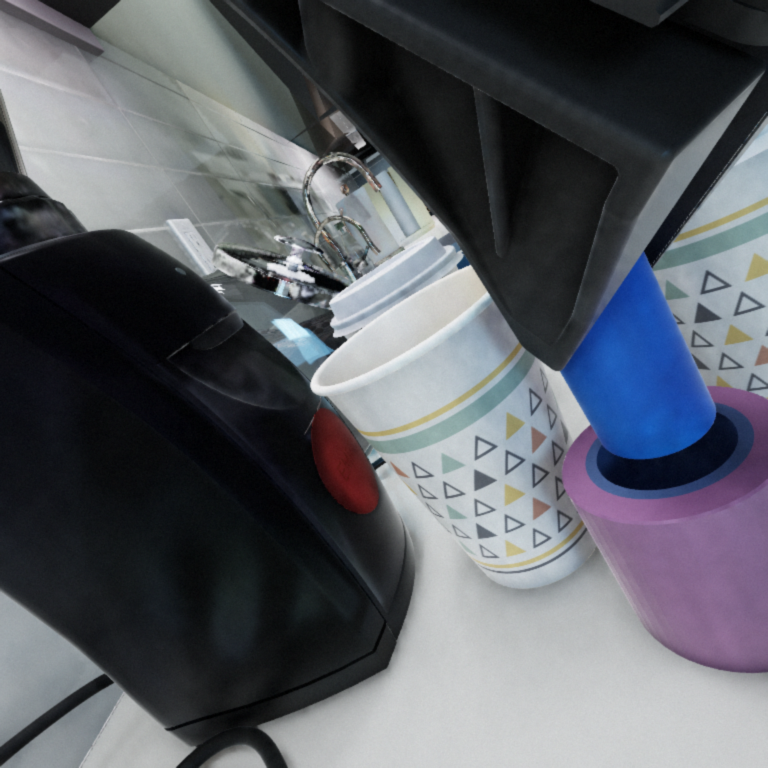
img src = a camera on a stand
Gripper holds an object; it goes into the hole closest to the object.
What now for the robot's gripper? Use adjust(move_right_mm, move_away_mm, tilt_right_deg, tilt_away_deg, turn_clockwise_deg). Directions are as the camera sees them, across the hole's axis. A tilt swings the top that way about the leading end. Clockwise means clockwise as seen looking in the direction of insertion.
adjust(-0.9, -1.4, 1, 3, 0)
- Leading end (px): (654, 422)
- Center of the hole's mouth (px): (661, 446)
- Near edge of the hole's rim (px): (680, 486)
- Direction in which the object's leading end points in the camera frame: [0.56, 0.77, 0.31]
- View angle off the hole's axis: 53.9 degrees
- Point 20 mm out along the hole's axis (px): (634, 389)
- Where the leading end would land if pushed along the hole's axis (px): (663, 442)
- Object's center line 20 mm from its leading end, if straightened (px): (626, 364)
